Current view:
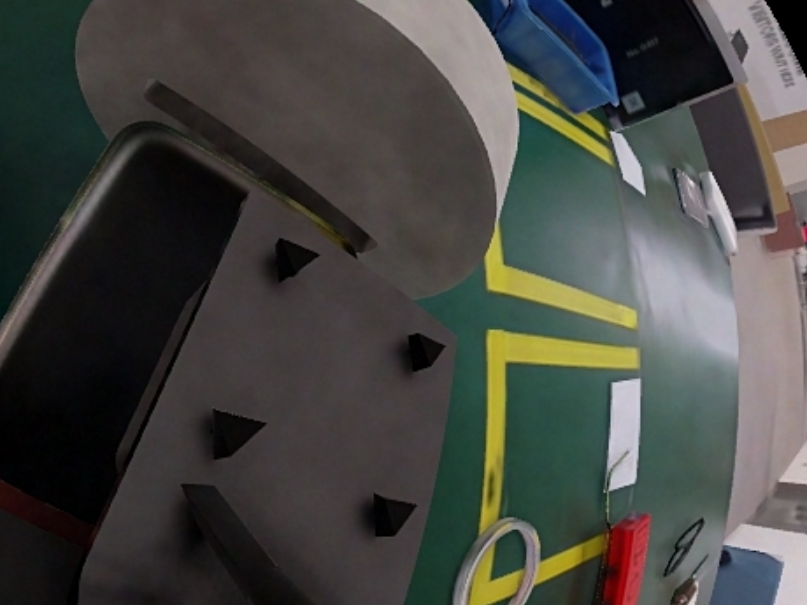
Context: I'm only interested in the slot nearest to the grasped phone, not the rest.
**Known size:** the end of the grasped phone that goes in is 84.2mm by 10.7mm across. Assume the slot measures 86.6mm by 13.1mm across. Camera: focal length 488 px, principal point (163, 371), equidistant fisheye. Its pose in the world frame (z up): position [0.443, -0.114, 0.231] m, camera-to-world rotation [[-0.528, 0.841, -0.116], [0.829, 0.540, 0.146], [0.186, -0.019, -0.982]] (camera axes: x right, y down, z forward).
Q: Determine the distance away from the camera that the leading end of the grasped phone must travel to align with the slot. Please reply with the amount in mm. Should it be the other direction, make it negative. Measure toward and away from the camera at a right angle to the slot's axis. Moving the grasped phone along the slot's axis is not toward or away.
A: -2.3
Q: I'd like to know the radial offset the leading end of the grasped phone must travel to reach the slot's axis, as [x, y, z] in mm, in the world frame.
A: [0.0, -0.6, 2.2]
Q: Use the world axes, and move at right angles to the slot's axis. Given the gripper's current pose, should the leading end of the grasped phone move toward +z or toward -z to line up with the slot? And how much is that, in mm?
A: 2.2 mm +z
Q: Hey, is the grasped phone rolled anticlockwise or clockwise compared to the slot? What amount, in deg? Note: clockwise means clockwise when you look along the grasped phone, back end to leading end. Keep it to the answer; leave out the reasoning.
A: 0°
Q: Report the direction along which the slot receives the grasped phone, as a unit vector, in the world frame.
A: [-1.00, 0.00, 0.00]
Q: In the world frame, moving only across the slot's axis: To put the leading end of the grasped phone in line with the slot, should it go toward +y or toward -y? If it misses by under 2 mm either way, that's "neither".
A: neither
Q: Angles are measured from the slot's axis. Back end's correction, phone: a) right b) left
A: b
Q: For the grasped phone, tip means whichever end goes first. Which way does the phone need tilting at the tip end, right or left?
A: Right
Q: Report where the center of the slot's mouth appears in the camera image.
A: (263, 166)
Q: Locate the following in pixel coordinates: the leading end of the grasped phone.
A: (254, 182)
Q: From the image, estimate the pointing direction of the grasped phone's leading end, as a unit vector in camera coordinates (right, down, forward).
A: [0.45, -0.89, 0.13]
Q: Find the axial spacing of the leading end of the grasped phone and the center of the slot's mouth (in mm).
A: 5.6
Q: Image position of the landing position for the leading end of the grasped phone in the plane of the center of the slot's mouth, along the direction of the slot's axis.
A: (262, 170)
